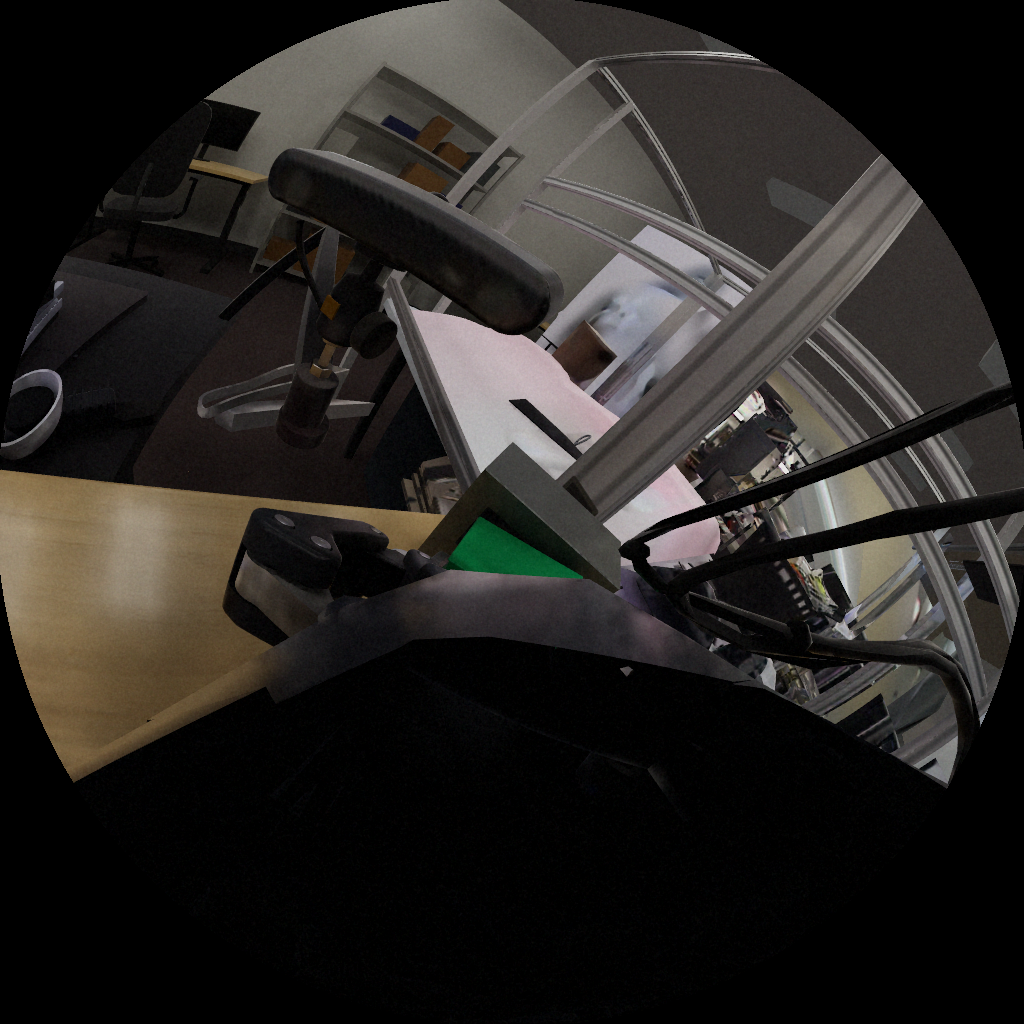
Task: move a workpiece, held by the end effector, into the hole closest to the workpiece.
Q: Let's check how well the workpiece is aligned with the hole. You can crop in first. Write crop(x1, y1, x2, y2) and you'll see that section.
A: crop(380, 400, 610, 630)
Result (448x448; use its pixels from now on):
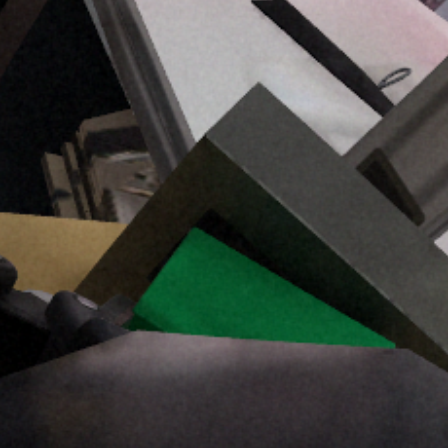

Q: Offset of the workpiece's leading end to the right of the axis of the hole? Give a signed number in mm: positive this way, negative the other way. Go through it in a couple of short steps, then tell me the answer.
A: Leading end at [271, 322], hole at [263, 319]
Gap along the axis ≈ 2.5 mm
Pushed straight in, it lands at [273, 317]
Its miss has a component of 8.2 px to the right
Scale that way ≈ 3.57 px/mm
Offset = 8.2 / 3.57 = 2.3 mm
Final answer: 2.3

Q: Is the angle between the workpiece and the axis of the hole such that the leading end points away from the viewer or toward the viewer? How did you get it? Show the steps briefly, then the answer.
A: Leading end at [271, 322]
10 mm back along its center line: [260, 345]
If it were straight, that would be at [261, 343]
The difference has a component of 2.1 px away from the viewer
At about 2.91 px/mm, that's 2.1 / 2.91 = 0.7 mm
Its rear end leans asin(0.7 / 10) = 4° that way, so its leading end points toward the viewer
Final answer: toward

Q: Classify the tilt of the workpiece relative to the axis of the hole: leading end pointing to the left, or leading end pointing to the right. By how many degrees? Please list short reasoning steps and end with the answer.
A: Leading end at [271, 322]
10 mm back along its center line: [260, 345]
If it were straight, that would be at [261, 343]
The difference has a component of 0.2 px to the left
At about 3.78 px/mm, that's 0.2 / 3.78 = 0.1 mm
Its rear end leans asin(0.1 / 10) = 1° that way, so its leading end points to the right
Final answer: 1 deg right

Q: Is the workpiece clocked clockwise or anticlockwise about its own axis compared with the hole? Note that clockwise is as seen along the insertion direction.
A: anticlockwise

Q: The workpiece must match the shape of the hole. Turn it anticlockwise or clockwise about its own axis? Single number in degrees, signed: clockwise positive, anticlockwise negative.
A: 12

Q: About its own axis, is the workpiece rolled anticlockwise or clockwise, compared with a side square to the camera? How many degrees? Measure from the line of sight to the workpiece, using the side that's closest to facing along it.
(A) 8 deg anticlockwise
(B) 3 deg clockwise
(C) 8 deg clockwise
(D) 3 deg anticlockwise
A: C

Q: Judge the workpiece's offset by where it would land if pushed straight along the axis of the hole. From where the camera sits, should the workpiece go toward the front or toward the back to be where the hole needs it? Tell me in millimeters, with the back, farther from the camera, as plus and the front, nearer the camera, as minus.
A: +2.2 mm

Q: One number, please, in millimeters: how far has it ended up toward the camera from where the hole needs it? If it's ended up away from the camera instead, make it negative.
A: +2.2 mm

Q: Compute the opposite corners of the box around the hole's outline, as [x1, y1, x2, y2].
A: [145, 207, 386, 415]

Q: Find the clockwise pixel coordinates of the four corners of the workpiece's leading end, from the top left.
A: [193, 225], [397, 344], [340, 407], [155, 300]

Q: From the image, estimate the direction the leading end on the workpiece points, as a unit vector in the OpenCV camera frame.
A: [0.29, -0.49, 0.82]

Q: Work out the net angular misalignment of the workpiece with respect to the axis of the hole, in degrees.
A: 4
